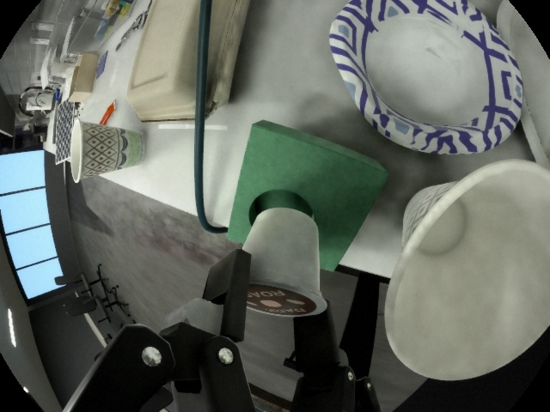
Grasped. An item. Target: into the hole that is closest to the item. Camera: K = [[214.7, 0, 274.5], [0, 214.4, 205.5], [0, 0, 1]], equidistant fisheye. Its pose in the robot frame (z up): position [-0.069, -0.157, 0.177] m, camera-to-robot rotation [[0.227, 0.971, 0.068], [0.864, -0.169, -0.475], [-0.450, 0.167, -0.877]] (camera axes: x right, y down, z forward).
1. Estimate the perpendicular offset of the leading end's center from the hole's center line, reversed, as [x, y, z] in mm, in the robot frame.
[1.4, -5.8, 0.8]
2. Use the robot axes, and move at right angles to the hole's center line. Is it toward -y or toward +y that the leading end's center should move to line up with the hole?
-y
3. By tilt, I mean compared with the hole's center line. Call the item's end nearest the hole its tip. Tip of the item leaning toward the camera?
Yes
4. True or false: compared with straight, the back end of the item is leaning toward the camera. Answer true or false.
false
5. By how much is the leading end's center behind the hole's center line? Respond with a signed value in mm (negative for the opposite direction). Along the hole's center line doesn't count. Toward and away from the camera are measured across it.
-4
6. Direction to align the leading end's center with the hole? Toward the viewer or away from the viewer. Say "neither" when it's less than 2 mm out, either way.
Away
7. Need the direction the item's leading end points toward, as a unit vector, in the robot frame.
[-0.61, -0.04, -0.79]
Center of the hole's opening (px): (280, 219)
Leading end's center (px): (286, 229)
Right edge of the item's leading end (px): (317, 235)
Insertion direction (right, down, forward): [0.15, -0.46, 0.88]
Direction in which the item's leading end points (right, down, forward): [0.18, -0.71, 0.68]
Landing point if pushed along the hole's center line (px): (288, 215)
